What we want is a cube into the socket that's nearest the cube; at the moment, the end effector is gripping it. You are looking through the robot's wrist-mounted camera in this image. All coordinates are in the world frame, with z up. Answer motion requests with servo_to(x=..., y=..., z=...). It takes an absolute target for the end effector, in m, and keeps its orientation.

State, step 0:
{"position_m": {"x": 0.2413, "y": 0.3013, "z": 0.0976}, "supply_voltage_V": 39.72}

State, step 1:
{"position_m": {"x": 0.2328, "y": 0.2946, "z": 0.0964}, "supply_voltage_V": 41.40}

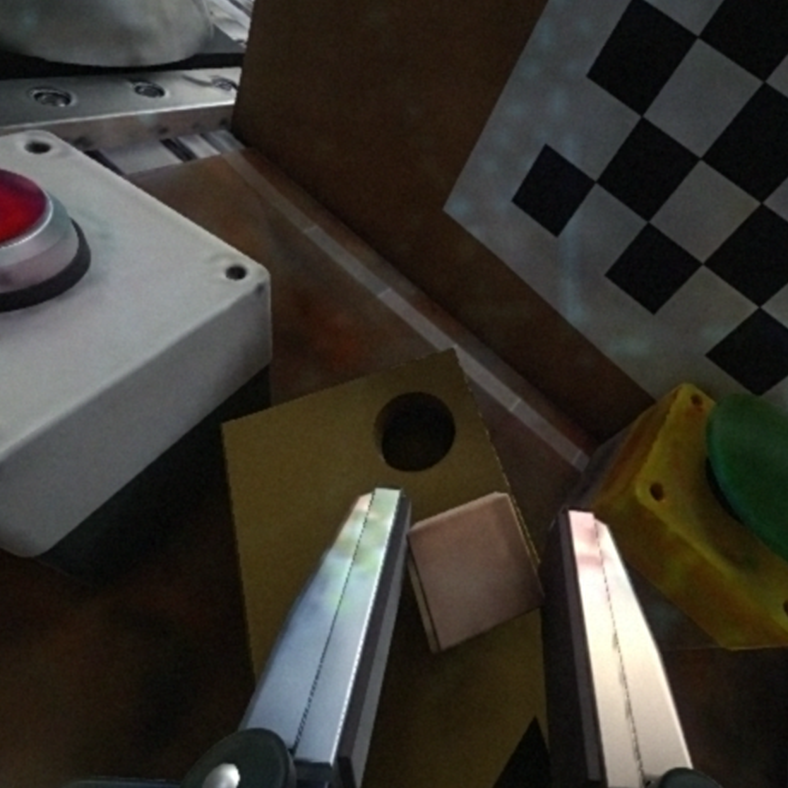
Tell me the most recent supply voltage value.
41.40 V
